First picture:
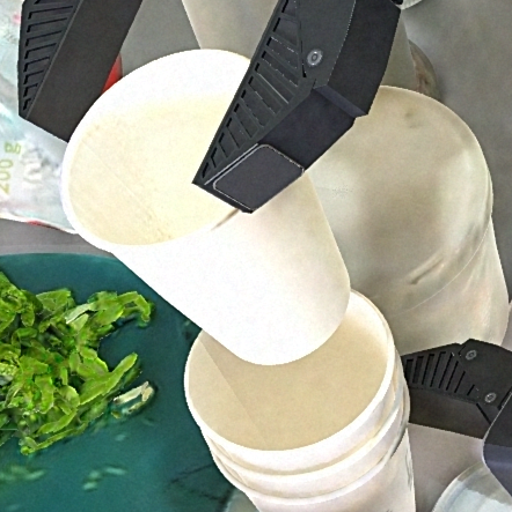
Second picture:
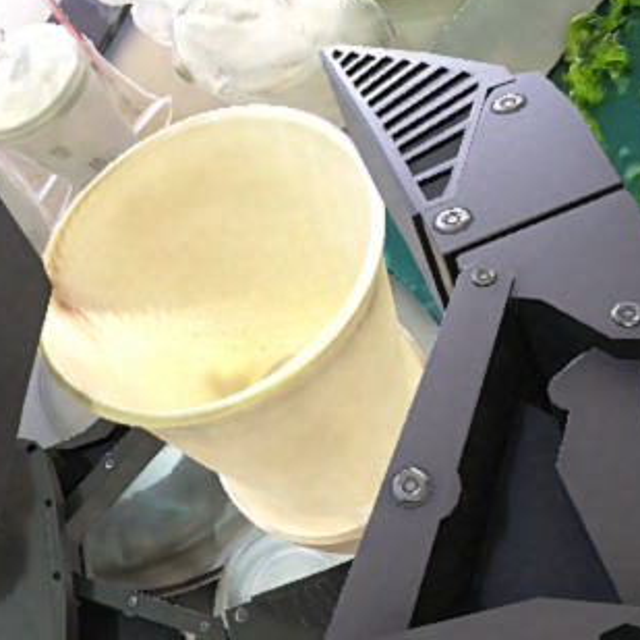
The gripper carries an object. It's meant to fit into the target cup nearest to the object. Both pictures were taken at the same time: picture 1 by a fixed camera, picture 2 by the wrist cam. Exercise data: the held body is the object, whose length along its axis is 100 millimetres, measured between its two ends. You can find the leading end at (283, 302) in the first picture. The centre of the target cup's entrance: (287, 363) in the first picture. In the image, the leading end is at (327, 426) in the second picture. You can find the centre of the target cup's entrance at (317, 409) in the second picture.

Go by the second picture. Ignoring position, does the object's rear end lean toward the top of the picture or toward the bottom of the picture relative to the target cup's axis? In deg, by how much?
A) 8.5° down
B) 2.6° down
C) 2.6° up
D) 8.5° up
D
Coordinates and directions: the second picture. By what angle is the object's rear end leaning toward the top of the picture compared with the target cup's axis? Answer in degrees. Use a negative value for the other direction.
8.5
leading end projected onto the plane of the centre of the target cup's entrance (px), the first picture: (296, 331)
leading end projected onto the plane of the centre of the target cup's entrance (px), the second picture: (345, 440)
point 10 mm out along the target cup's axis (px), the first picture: (281, 348)
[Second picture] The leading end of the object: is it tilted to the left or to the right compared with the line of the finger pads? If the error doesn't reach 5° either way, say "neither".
neither
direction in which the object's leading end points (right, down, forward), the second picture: [0.31, 0.66, 0.69]
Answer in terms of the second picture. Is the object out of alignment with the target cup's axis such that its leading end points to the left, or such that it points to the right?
left
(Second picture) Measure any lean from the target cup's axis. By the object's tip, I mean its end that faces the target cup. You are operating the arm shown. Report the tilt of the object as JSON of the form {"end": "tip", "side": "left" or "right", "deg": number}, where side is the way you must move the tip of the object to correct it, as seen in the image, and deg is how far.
{"end": "tip", "side": "right", "deg": 1.9}
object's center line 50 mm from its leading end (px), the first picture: (229, 229)
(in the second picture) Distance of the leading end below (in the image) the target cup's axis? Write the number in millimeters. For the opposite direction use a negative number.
10.7
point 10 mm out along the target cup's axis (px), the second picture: (307, 401)
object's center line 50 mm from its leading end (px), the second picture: (274, 348)
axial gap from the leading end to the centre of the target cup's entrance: 18.8 mm
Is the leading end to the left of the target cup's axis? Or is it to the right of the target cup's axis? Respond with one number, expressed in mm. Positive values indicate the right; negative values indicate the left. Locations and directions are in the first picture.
7.5
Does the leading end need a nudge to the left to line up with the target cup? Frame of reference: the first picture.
yes
